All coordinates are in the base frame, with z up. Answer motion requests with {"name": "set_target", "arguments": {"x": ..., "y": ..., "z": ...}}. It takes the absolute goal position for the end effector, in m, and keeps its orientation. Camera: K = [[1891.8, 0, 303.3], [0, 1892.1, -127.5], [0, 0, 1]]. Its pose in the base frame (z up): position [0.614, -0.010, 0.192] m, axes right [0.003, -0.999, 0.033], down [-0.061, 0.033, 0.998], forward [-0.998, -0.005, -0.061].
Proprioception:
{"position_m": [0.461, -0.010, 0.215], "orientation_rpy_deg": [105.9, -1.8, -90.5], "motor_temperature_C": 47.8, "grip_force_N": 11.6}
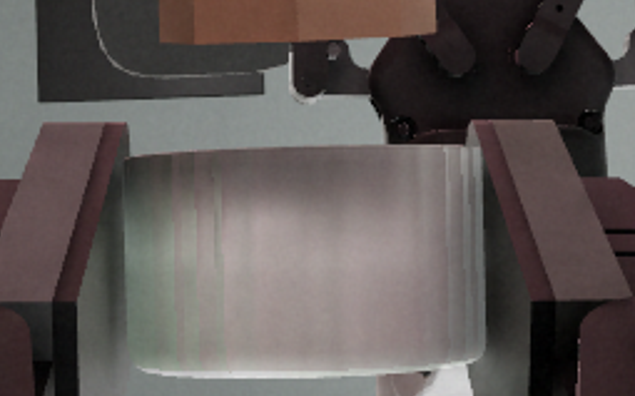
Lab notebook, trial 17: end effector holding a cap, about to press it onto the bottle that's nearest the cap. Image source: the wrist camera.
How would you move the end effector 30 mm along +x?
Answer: {"name": "set_target", "arguments": {"x": 0.491, "y": -0.010, "z": 0.215}}

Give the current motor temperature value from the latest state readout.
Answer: 47.8 C
